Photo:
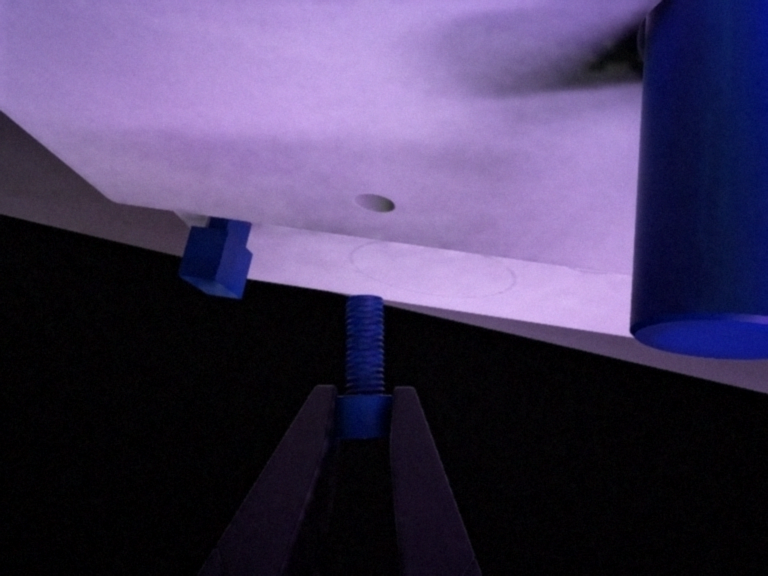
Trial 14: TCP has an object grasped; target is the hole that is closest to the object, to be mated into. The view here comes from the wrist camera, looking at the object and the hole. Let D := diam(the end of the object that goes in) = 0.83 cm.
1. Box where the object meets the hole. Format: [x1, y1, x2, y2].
[160, 90, 490, 420]
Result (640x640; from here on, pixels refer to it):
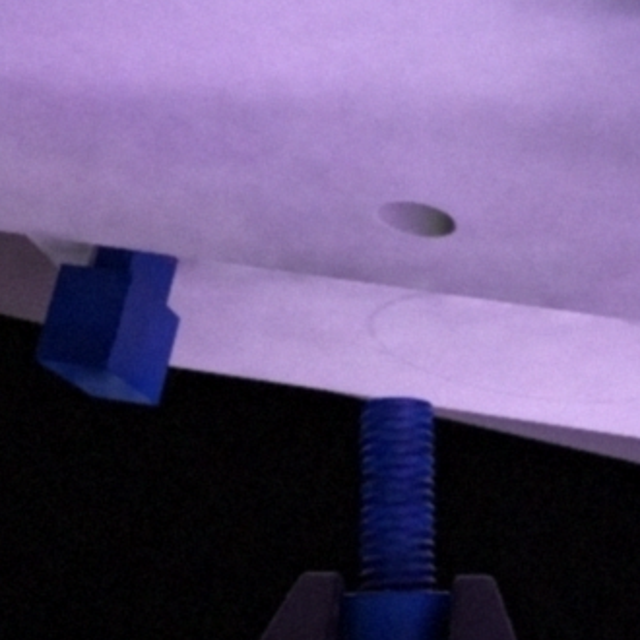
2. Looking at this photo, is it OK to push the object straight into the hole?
No. Tilt the object's rear end 11 degrees to the left, pivoting on its leading end. Shift the object 2 mm to the left. Then guide it straight in.
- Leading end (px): [397, 405]
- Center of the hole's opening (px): [415, 221]
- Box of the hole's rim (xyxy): [376, 202, 454, 238]
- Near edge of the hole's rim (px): [418, 204]
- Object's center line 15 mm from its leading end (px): [398, 544]
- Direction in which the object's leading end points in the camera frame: [-0.02, -0.97, 0.26]
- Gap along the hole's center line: 22 mm
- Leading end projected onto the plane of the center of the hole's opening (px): [431, 224]
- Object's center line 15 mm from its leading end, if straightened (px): [371, 542]
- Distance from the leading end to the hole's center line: 2 mm
